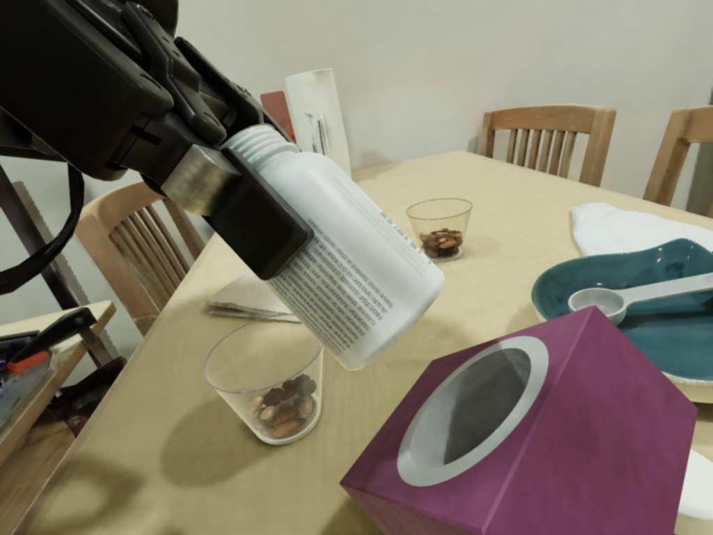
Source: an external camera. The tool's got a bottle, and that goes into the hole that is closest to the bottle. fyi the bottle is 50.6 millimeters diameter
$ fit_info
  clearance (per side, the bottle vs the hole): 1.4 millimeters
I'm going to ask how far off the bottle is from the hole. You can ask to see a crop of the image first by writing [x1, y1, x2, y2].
[310, 150, 690, 530]
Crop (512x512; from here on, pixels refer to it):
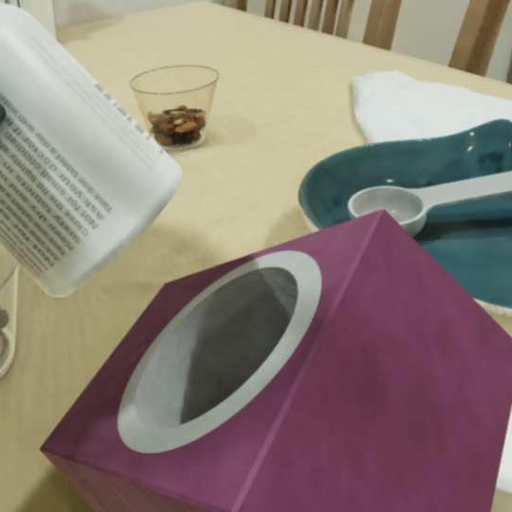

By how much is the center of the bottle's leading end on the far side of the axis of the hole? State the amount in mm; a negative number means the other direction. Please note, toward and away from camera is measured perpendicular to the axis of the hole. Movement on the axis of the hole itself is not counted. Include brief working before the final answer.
Leading end at (119, 236), hole at (210, 340)
Gap along the axis ≈ 34.4 mm
Pushed straight in, it lands at (206, 327)
Its miss has a component of 12.0 px to the far side
Scale that way ≈ 1.51 px/mm
Offset = 12.0 / 1.51 = 7.9 mm
Answer: +7.9

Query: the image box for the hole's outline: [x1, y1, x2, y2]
[135, 266, 297, 428]

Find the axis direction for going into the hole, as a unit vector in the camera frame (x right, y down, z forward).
[0.69, 0.72, -0.06]

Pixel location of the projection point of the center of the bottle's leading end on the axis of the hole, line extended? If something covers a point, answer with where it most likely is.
(118, 243)
